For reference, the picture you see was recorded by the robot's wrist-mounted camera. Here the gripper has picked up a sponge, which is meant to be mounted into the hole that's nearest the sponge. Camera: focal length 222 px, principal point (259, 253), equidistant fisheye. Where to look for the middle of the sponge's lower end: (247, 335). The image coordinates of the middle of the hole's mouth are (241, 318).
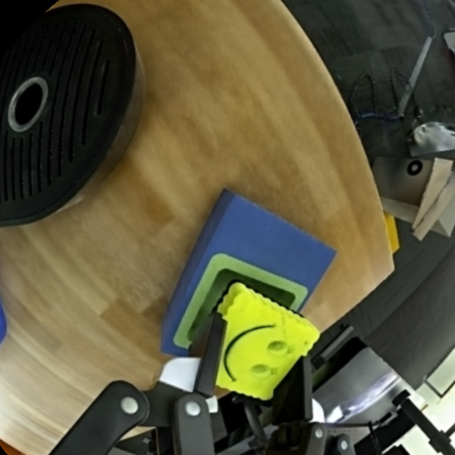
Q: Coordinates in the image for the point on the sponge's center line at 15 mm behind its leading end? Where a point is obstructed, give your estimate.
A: (253, 349)
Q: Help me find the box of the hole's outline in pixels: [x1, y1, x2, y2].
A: [184, 266, 298, 355]
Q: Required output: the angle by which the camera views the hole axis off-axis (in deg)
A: 41
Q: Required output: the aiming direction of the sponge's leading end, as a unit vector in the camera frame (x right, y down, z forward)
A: [-0.26, -0.16, 0.95]
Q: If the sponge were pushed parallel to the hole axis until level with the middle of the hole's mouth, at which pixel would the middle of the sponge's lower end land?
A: (243, 324)
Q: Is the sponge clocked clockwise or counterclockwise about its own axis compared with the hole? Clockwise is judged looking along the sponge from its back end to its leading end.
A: Clockwise
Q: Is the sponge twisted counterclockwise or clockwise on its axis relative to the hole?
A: Clockwise
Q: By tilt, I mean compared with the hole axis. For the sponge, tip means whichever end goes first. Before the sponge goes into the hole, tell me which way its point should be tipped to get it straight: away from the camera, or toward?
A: Toward
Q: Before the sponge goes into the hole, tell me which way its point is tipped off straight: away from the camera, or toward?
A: Away
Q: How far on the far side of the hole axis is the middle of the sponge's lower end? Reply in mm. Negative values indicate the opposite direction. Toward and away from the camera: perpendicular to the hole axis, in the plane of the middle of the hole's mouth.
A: 5.0
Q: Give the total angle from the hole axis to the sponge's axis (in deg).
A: 13
